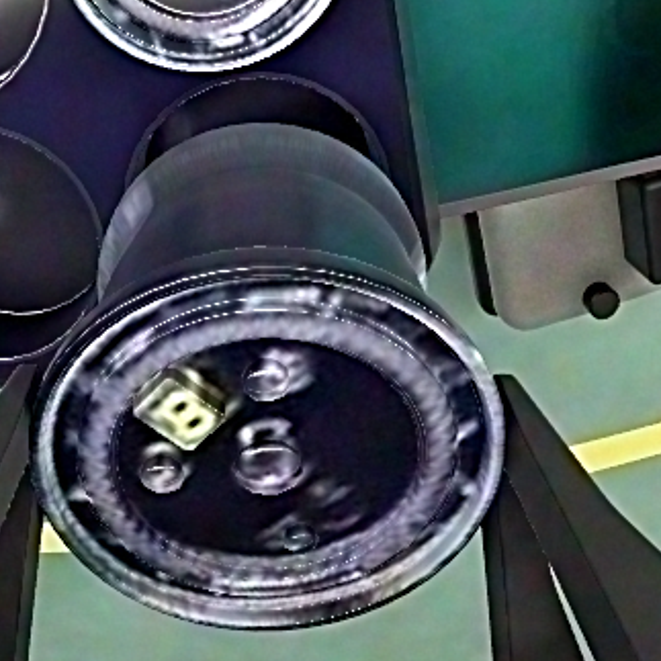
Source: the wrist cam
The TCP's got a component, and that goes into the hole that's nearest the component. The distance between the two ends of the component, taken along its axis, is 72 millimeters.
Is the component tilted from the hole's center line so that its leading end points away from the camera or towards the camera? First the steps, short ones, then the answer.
If it were straight, the component would be seen about 22° from end-on
It's seen about 26° from end-on
Its rear end leans 26 - 22 = 4° away from the camera, so its leading end points towards the camera
Final answer: towards

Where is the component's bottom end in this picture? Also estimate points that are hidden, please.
[261, 273]

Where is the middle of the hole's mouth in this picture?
[257, 203]

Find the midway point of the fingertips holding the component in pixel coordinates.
[267, 394]

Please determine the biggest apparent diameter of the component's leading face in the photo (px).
312 px

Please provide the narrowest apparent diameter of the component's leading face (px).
280 px

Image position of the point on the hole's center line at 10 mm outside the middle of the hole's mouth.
[258, 214]

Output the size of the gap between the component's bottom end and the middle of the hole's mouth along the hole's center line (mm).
54.6 mm

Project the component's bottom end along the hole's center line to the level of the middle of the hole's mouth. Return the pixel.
[259, 201]
